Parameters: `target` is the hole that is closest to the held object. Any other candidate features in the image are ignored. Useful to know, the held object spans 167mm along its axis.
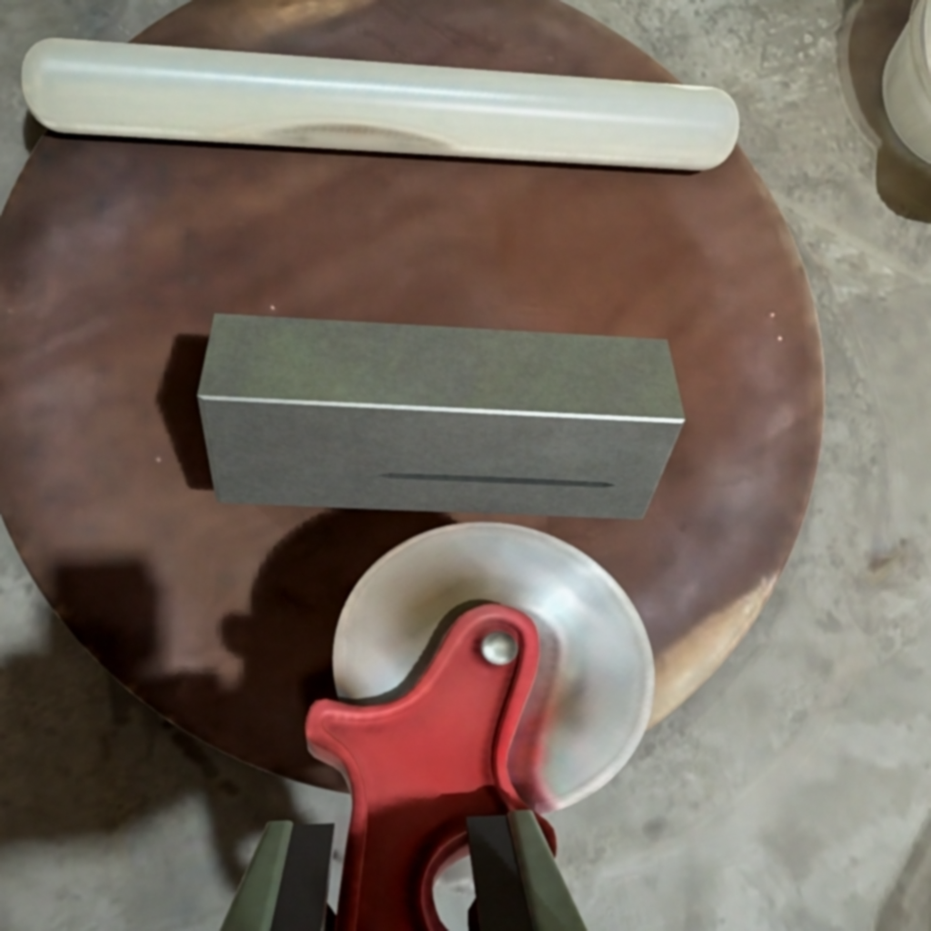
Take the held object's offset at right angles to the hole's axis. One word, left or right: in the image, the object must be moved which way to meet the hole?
right

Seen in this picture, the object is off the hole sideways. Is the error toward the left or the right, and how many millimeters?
Toward the left, 3 mm
